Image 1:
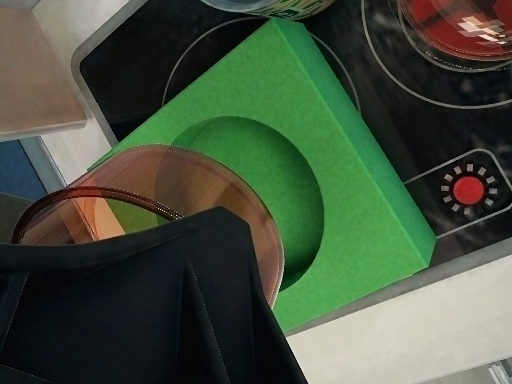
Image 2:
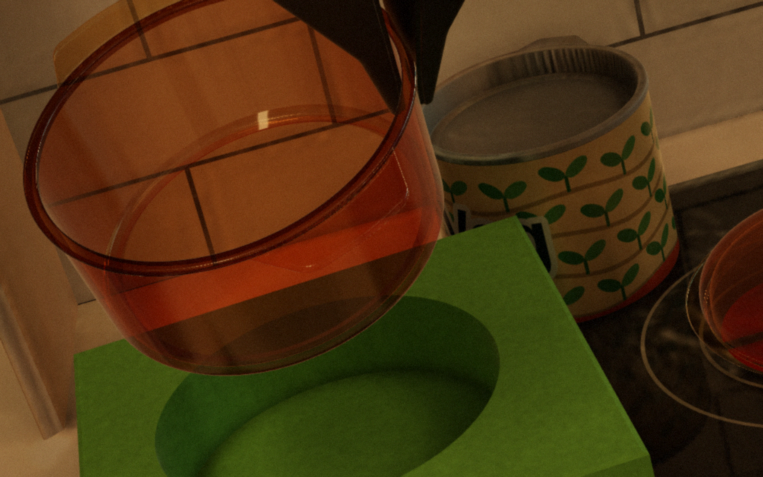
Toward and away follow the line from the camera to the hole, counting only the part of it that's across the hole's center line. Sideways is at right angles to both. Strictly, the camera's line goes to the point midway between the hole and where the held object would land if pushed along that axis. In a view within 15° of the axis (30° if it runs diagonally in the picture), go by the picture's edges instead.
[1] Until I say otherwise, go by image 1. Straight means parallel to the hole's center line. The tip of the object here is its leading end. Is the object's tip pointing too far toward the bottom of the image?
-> No
